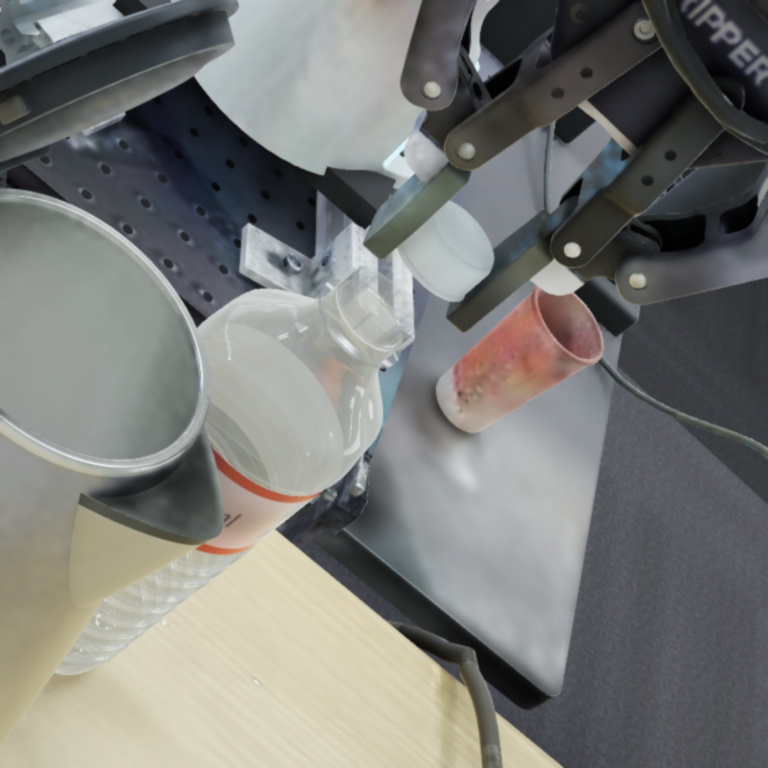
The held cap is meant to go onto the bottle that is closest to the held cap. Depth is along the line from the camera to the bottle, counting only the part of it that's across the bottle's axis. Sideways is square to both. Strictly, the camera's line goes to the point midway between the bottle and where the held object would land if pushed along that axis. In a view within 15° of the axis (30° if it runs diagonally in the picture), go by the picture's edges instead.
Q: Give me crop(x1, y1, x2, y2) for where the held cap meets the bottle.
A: crop(370, 210, 550, 390)
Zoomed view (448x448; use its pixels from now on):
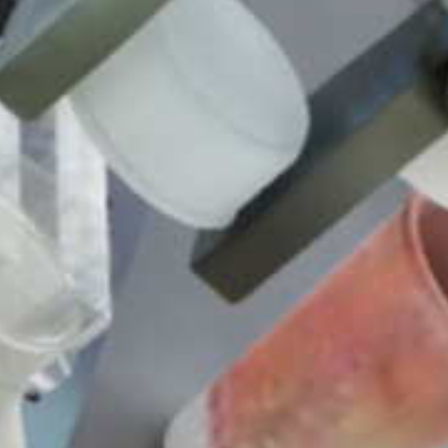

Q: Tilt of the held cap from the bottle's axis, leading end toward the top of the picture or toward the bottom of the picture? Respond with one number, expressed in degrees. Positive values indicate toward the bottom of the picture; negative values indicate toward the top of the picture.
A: -1

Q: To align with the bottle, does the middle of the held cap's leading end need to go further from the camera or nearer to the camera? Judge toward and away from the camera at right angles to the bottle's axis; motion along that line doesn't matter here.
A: Nearer

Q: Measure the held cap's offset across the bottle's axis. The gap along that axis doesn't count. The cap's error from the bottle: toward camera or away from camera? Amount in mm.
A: Away from camera, 3.7 mm.

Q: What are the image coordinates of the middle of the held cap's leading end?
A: (155, 123)

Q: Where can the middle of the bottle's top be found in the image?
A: (41, 226)

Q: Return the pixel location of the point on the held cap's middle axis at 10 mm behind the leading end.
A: (215, 73)

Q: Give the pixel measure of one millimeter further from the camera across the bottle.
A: 4.5

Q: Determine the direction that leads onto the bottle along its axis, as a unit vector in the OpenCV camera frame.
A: [-0.64, 0.53, 0.55]

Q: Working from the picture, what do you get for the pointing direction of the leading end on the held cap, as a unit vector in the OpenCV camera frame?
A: [-0.65, 0.52, 0.55]

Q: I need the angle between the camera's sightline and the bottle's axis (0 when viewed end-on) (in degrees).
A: 59°

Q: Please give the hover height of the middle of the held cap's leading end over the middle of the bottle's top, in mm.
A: 18.2 mm

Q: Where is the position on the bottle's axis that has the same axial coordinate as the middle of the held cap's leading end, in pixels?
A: (145, 135)

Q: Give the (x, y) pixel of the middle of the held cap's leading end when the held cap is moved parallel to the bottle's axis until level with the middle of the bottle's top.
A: (52, 214)
